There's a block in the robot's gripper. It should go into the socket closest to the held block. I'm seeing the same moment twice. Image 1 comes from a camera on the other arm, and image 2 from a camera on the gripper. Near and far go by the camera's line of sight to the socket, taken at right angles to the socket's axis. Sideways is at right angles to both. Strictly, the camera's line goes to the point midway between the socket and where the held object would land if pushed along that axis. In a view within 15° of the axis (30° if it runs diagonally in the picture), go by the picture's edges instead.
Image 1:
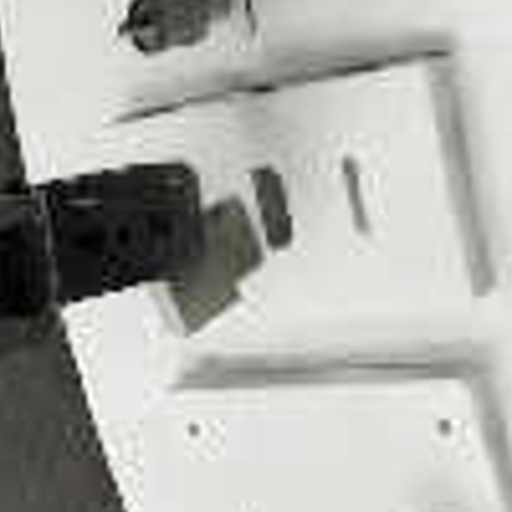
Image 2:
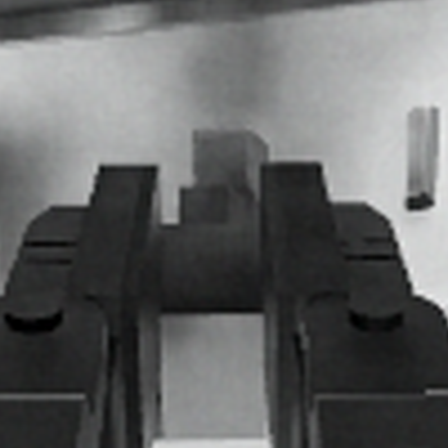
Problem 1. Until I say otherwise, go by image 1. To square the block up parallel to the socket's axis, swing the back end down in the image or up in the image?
up
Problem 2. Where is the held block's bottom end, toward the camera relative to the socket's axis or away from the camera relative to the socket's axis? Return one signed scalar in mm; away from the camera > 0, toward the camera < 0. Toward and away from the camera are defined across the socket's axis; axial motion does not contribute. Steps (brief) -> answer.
Image 1: leading end at (246, 230), socket at (273, 207)
Image 2: leading end at (213, 236), socket at (232, 188)
Let g be the gap along the axis, d the offset away from image 1's camera, and s the offset downward in image 1
s ≈ 2.1 mm
In image 1 it looks 7.8 mm out along the axis: 0.74 g + 0.67 d = 7.8
In image 2 it looks -5.0 mm across the axis (right is positive): -0.98 d - 0.21 s = -5.0
Solving: g = 6.3 mm, d = 4.7 mm
Answer: 4.7
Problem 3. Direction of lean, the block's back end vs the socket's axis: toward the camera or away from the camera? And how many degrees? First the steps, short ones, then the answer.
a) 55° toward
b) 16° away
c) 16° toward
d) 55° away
If it were straight, the block would be seen about 49° from end-on
It's seen about 65° from end-on
Its back end leans 65 - 49 = 16° away from the camera, so its leading end points toward the camera
Answer: b
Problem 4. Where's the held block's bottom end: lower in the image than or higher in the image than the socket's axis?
lower
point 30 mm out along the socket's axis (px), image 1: (181, 251)
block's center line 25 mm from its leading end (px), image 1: (161, 287)
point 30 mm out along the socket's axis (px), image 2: (298, 311)
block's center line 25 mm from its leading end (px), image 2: (213, 374)
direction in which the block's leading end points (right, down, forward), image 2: [-0.03, -0.50, 0.86]
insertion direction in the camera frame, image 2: [-0.27, -0.35, 0.90]
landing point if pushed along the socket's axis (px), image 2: (202, 212)
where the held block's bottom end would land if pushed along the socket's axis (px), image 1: (264, 222)
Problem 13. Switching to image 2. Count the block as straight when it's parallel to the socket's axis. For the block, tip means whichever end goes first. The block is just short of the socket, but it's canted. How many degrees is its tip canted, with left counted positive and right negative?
-16°
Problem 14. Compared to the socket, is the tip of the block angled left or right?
Right.
